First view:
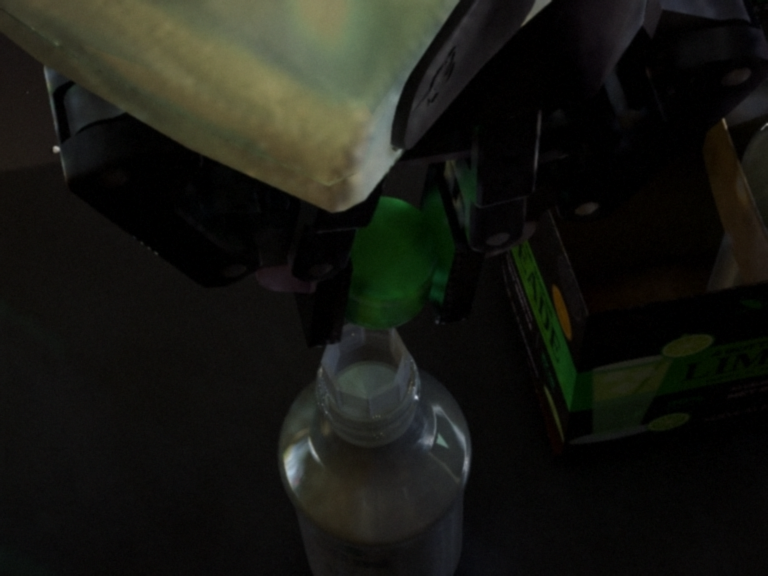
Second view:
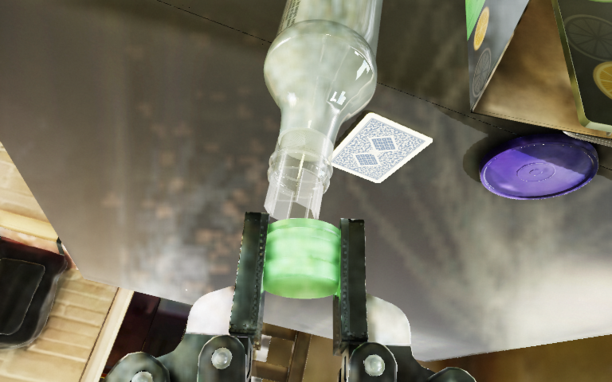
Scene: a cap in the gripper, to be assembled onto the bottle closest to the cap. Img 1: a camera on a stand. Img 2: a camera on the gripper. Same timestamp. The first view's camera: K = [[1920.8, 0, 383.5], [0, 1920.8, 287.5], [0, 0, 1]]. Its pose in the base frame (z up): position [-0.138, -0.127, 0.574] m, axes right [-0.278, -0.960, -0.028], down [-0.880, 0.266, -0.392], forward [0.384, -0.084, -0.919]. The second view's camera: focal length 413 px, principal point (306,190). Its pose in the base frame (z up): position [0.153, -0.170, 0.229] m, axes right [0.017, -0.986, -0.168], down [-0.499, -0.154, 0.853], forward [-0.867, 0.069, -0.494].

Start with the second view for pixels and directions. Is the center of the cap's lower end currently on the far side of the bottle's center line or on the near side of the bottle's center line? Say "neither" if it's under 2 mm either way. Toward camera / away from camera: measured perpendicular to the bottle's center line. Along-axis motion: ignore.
near side
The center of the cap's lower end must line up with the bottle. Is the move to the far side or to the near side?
far side
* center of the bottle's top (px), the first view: (365,358)
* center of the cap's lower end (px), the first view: (375,279)
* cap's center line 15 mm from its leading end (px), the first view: (381,250)
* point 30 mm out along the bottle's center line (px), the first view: (360,308)
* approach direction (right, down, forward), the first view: [0.03, 0.39, 0.92]
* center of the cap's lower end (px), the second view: (302,234)
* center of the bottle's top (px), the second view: (291,212)
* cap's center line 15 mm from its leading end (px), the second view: (300,280)
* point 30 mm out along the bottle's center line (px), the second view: (274,292)
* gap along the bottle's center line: 13.3 mm
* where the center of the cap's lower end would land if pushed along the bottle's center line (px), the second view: (309,199)
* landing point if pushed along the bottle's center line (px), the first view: (377,302)
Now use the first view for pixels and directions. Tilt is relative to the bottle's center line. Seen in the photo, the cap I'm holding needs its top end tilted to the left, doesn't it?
Yes
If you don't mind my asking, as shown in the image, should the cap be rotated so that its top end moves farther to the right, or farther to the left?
Its top end should move 7° farther to the left.
